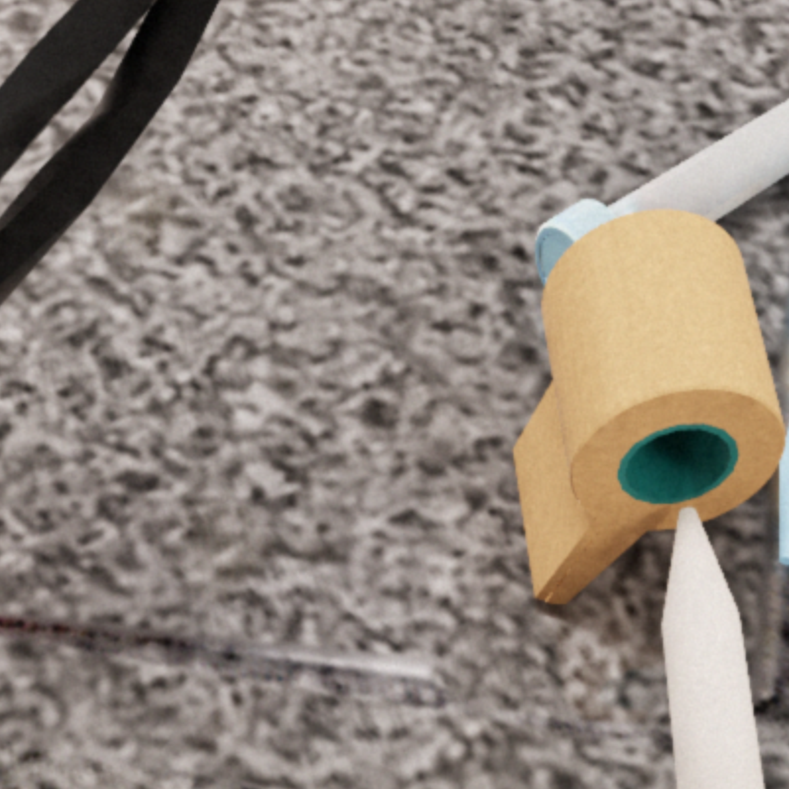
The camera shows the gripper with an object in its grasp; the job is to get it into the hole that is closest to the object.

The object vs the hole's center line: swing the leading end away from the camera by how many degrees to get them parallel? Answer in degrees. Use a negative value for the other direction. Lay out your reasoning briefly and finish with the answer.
Leading end at (687, 512)
30 mm back along its center line: (705, 663)
If it were straight, that would be at (718, 662)
The difference has a component of 1.7 px towards the camera
At about 2.74 px/mm, that's 1.7 / 2.74 = 0.6 mm
Its tail end leans asin(0.6 / 30) = 1° that way, so its leading end points away from the camera
=> -1

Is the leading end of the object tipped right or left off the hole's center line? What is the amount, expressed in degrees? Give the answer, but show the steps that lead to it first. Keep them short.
Leading end at (687, 512)
30 mm back along its center line: (705, 663)
If it were straight, that would be at (718, 662)
The difference has a component of 13.0 px left
At about 6.08 px/mm, that's 13.0 / 6.08 = 2.1 mm
Its tail end leans asin(2.1 / 30) = 4° that way, so its leading end points right
=> Right, 4°

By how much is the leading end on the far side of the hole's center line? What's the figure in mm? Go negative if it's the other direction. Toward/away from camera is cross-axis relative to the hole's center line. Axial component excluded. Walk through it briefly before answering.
Leading end at (687, 512), hole at (677, 465)
Gap along the axis ≈ 3.7 mm
Pushed straight in, it lands at (683, 494)
Its miss has a component of 29.6 px away from the camera
Scale that way ≈ 3.5 px/mm
Offset = 29.6 / 3.5 = 8.5 mm
=> 8.5
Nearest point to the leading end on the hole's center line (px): (681, 483)
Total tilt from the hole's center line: 4°
